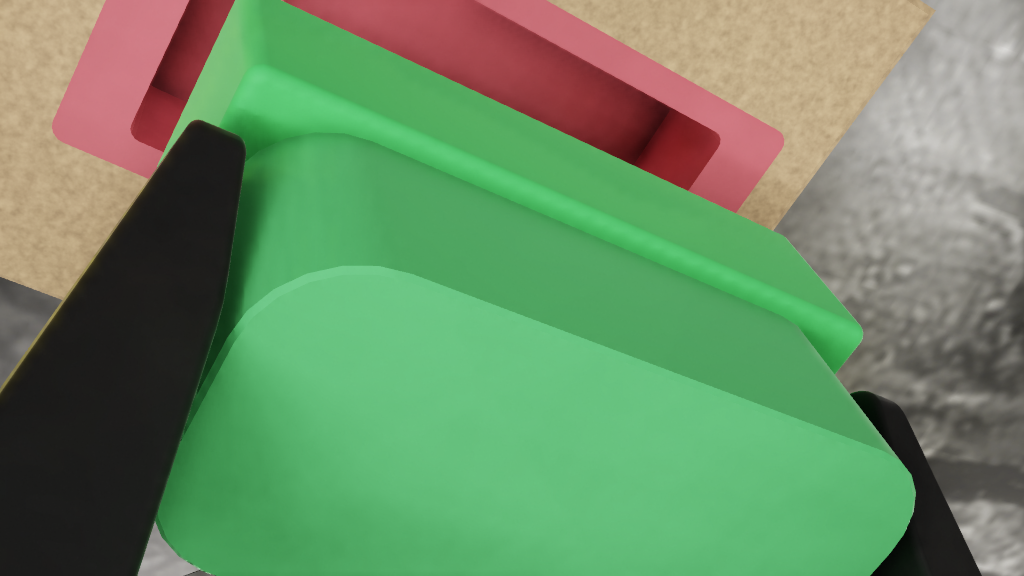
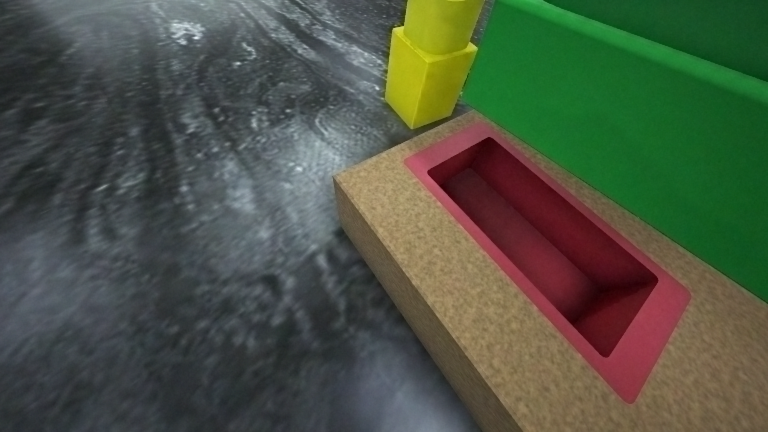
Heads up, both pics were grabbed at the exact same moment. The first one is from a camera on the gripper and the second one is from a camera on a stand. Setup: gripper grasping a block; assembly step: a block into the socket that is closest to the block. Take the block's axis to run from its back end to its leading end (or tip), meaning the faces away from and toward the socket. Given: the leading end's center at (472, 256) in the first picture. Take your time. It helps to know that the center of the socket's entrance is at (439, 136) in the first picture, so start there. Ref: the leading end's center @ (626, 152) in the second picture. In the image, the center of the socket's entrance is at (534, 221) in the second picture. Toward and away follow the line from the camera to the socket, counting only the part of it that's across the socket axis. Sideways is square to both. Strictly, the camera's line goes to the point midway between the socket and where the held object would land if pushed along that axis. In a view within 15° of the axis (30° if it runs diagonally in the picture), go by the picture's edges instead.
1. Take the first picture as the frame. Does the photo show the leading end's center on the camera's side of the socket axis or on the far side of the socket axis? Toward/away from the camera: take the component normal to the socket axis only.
far side

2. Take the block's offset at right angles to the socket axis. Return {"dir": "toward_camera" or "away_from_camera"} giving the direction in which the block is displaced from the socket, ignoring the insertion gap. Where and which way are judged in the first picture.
{"dir": "away_from_camera"}

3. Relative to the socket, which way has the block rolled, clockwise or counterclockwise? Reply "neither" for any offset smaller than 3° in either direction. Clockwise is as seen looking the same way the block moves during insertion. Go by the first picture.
neither

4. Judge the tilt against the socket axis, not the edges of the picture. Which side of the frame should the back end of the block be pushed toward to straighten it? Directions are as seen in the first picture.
Left

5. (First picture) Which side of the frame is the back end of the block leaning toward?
Right

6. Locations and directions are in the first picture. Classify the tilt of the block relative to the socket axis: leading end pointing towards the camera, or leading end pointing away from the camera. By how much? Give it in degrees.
towards, 3°
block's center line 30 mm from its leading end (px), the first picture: (546, 445)
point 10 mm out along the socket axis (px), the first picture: (448, 170)
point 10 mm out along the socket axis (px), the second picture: (559, 204)
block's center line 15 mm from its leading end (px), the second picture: (724, 72)
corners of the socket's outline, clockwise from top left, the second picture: (425, 171), (490, 135), (660, 278), (606, 360)
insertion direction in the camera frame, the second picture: [-0.10, 0.48, 0.87]
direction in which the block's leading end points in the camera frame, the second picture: [-0.05, 0.54, 0.84]
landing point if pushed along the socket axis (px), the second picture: (533, 217)
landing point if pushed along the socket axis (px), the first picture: (442, 147)

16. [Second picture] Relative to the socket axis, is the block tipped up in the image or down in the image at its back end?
up

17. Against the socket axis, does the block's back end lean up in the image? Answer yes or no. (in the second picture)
yes
